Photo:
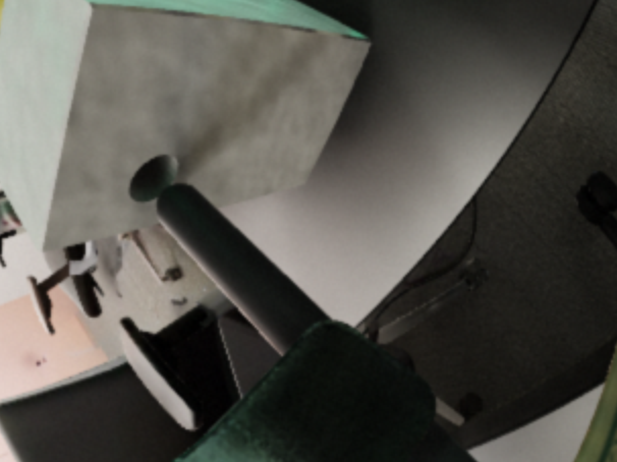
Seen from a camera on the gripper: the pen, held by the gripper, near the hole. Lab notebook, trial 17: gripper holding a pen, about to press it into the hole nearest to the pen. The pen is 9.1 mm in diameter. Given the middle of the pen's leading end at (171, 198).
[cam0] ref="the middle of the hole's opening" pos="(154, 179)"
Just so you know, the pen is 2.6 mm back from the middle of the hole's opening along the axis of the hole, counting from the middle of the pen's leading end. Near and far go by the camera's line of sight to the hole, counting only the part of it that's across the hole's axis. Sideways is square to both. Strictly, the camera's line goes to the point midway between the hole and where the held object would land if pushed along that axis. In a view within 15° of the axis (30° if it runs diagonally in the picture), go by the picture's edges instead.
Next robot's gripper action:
Tilt the pen's back end 4° farther from the camera, pivoting on its leading end. Move the pen 4.8 mm closer to the camera. Then push it straight in.
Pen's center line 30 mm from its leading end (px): (276, 306)
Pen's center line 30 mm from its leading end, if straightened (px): (278, 310)
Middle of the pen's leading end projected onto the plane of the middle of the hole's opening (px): (163, 190)
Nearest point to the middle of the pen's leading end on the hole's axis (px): (161, 187)
